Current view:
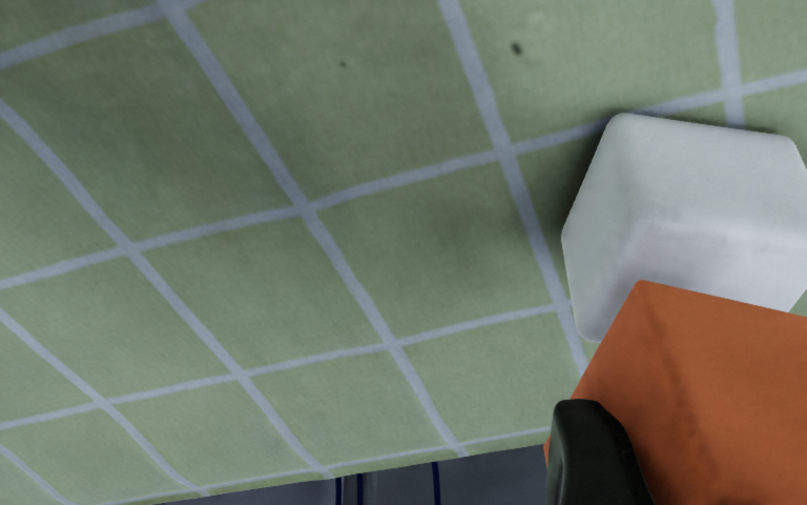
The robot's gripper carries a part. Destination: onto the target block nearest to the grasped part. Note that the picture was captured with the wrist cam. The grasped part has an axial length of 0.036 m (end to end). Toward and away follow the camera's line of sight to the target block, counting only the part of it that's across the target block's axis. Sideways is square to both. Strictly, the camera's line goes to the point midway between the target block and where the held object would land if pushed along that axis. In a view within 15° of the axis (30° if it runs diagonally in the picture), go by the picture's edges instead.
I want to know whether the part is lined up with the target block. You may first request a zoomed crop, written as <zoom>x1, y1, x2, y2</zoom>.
<zoom>337, 35, 807, 505</zoom>
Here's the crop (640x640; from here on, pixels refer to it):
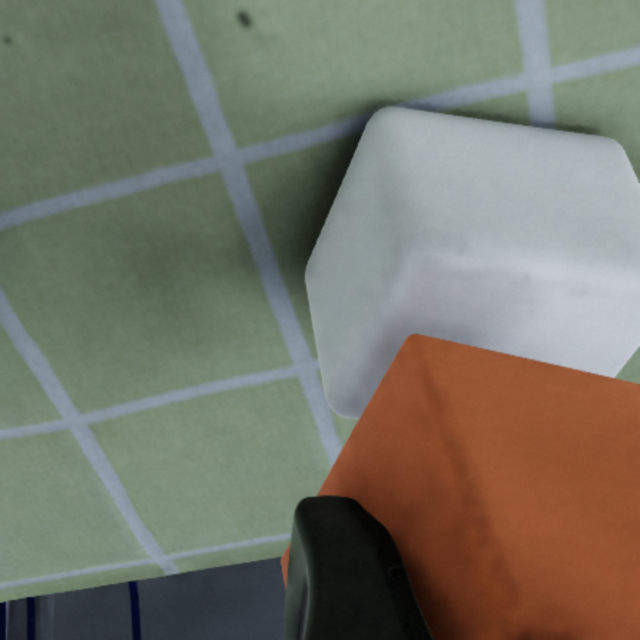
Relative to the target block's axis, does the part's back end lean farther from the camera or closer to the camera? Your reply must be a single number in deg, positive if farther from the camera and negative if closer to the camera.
-9
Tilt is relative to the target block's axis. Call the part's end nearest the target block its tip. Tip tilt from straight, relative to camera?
9° away from the camera.
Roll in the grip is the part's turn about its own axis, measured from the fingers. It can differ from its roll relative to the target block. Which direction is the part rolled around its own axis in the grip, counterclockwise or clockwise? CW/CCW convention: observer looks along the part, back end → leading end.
Clockwise
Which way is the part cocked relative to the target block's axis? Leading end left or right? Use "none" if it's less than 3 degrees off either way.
Left
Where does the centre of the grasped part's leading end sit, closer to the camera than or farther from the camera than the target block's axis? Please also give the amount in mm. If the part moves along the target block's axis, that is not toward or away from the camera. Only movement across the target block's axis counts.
4.4 mm closer
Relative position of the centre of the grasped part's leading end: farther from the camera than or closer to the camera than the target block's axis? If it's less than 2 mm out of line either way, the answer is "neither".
Closer
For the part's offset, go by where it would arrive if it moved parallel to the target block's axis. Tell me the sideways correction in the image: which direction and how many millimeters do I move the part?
Right, 4.7 mm
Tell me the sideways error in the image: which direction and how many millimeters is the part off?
Left, 4.7 mm
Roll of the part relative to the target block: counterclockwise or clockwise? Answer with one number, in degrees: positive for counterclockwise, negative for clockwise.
-6
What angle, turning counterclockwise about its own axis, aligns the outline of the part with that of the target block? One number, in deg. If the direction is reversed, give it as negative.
6
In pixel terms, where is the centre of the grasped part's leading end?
(486, 482)
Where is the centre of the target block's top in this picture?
(497, 361)
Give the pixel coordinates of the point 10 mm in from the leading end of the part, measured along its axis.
(513, 554)
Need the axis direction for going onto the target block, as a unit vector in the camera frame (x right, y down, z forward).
[0.01, -0.74, 0.68]
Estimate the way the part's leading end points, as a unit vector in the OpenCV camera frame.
[-0.01, -0.61, 0.80]
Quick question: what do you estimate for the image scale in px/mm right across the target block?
8.7
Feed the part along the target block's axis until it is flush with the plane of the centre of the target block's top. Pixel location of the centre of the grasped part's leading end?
(452, 349)
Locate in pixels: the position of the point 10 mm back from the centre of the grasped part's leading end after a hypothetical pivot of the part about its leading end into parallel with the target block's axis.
(507, 564)
